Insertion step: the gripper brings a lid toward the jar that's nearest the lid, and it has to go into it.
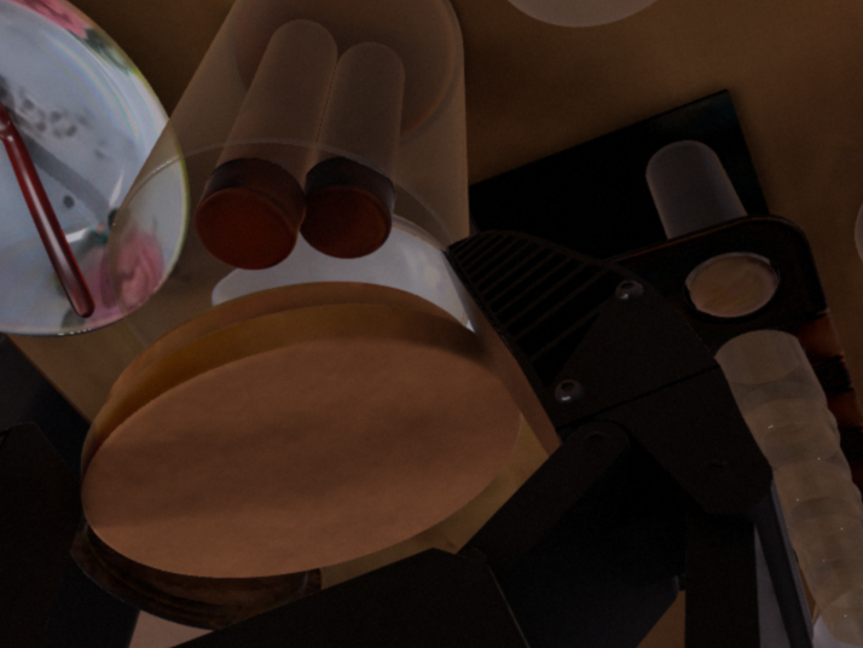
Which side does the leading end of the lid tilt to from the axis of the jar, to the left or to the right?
left
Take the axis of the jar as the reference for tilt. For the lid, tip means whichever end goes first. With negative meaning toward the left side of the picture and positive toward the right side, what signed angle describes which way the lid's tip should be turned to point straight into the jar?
+20.1°
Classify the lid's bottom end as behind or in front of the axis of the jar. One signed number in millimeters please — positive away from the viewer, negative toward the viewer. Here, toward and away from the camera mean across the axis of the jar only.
9.0
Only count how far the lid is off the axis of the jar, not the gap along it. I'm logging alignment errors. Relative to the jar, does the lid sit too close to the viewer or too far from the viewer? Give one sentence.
It sits too far from the viewer.
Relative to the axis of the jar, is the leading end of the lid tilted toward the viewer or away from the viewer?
toward
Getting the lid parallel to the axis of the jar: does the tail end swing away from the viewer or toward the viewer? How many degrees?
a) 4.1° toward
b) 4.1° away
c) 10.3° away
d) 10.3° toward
a
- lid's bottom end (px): (294, 404)
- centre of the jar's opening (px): (283, 295)
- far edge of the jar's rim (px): (261, 408)
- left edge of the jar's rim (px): (110, 256)
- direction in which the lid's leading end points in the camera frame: [-0.19, -0.67, 0.71]
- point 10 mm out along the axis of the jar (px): (277, 321)
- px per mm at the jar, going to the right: 3.7
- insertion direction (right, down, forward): [0.15, -0.58, 0.80]
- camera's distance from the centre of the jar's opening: 21.3 cm
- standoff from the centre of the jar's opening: 27.6 mm
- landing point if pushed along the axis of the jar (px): (309, 326)
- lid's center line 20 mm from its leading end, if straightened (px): (280, 473)
